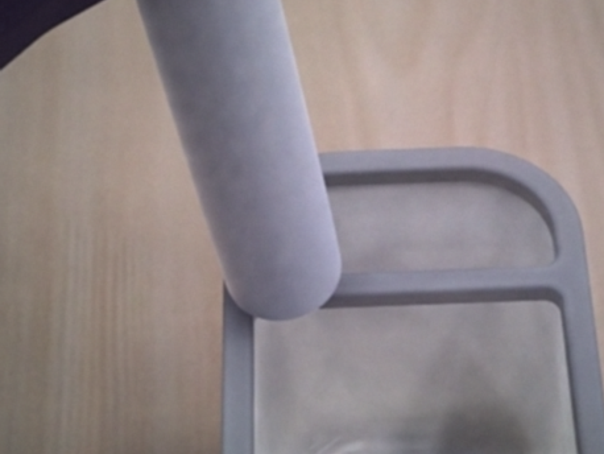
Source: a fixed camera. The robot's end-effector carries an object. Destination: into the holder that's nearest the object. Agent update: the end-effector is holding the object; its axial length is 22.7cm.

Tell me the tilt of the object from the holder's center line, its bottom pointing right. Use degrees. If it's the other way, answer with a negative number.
6
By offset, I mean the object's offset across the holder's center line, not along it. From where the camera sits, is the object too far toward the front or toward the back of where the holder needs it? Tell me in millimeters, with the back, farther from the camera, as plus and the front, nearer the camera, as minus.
-17.9 mm
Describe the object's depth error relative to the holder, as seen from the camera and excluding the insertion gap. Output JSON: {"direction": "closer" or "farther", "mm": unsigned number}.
{"direction": "closer", "mm": 17.9}
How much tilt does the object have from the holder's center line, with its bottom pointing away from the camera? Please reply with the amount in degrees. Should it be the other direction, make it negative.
5
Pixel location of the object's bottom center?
[284, 274]
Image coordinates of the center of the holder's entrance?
[402, 217]
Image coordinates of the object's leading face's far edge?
[283, 226]
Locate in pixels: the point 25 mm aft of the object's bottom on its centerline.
[266, 208]
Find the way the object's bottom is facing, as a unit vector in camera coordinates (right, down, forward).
[0.13, 0.56, 0.82]
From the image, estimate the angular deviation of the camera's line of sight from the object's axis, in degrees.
33
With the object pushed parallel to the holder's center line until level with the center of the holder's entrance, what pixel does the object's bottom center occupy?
[285, 288]
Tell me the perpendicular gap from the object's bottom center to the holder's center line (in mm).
31.3
